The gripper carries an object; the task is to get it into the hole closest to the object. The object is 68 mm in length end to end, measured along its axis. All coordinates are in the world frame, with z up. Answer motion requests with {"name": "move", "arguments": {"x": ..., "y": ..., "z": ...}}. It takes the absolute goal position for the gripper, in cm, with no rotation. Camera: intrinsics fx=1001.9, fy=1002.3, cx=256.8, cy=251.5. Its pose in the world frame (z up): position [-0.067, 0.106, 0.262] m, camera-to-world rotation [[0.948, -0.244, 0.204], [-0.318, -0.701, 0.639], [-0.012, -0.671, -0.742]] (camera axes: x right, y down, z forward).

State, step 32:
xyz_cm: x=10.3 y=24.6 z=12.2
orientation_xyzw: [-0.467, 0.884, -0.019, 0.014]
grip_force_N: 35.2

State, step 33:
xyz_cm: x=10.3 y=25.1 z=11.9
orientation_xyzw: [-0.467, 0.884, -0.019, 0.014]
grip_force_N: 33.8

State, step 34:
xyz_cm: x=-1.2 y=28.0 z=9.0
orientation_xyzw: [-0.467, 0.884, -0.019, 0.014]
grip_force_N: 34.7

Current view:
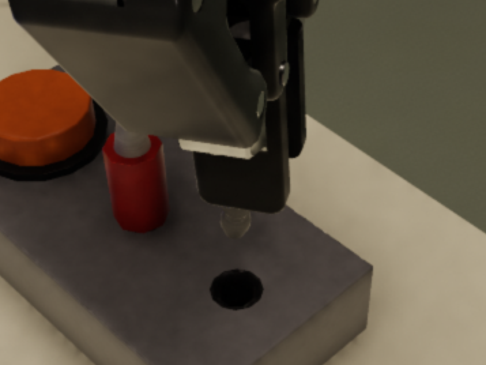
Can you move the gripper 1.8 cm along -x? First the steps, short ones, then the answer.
Now at x=-1.2 y=28.0 z=9.0
Move by x=-1.8 y=0.0 z=0.0
x: -1.2 - 1.8 = -3.0
y: 28.0 + 0.0 = 28.0
z: 9.0 + 0.0 = 9.0
So: {"name": "move", "arguments": {"x": -3.0, "y": 28.0, "z": 9.0}}
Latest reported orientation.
[-0.467, 0.884, -0.019, 0.014]
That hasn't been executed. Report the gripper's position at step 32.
x=10.3 y=24.6 z=12.2
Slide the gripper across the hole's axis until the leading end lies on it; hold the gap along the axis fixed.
{"name": "move", "arguments": {"x": -1.2, "y": 28.0, "z": 9.0}}
